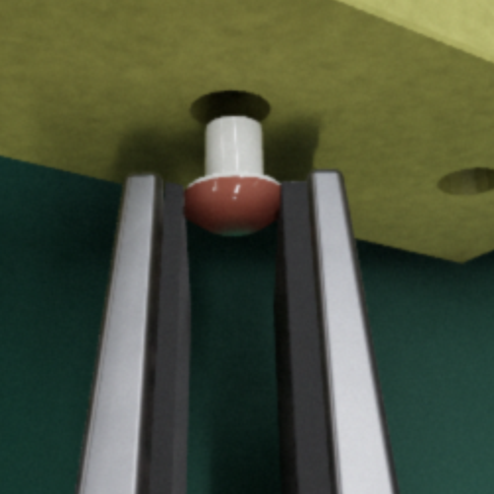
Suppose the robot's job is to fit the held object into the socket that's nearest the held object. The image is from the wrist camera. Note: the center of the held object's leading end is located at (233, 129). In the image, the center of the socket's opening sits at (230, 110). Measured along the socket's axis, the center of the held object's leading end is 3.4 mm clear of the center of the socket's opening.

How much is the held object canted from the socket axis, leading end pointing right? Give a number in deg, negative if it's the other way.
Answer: 0
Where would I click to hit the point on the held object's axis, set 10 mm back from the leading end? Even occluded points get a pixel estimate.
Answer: (234, 206)
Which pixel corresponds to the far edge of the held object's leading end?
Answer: (233, 141)
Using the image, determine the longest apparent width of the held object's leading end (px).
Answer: 56 px
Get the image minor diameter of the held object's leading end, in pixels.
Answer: 26 px
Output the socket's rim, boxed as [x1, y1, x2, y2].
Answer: [190, 90, 270, 128]
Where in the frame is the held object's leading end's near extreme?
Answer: (233, 115)
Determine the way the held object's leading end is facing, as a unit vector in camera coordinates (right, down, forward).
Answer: [-0.06, -0.83, 0.56]
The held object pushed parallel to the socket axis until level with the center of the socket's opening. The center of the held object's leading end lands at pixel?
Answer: (233, 104)
